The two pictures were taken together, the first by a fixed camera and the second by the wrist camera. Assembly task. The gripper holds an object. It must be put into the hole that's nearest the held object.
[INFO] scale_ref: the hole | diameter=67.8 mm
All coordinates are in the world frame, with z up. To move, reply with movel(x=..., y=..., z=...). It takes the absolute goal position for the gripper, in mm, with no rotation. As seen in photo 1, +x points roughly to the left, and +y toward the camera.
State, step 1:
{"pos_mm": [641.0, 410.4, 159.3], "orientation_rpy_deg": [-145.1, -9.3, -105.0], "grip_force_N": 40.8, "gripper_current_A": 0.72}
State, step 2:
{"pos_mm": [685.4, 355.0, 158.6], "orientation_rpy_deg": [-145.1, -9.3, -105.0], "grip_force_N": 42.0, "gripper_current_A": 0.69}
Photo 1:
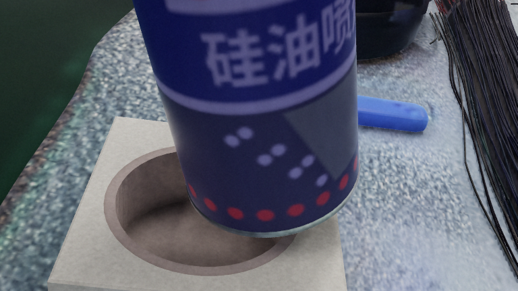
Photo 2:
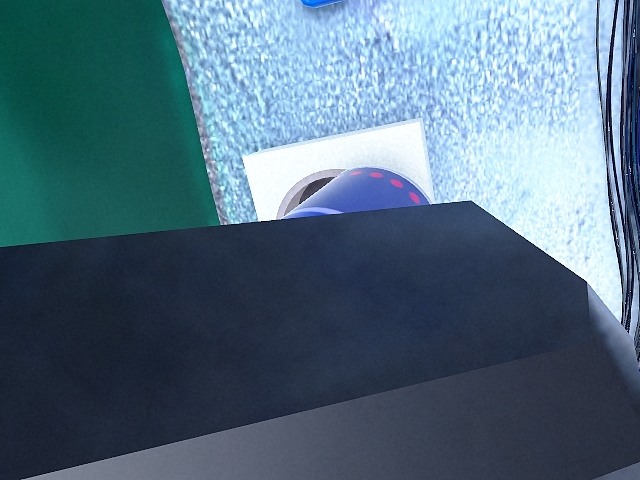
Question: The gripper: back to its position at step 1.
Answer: movel(x=641.0, y=410.4, z=159.3)
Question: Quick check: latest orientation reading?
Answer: [-145.1, -9.3, -105.0]
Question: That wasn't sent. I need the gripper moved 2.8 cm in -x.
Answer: movel(x=657.4, y=355.0, z=158.6)
